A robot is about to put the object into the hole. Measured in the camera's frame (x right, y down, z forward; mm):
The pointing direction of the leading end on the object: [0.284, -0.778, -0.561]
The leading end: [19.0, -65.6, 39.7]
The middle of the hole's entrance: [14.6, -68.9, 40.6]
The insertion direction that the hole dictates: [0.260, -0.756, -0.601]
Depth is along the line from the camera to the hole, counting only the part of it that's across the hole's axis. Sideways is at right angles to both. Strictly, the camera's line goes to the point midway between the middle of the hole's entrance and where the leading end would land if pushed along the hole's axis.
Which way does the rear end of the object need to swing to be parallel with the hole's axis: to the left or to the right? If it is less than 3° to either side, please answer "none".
none
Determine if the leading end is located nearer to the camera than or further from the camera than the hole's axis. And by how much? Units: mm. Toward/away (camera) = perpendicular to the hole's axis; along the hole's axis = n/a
Nearer, 2.1 mm
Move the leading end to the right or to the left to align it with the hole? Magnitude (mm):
Left, 5.1 mm
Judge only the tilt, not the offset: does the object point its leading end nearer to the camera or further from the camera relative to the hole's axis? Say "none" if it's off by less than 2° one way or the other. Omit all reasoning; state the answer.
Further
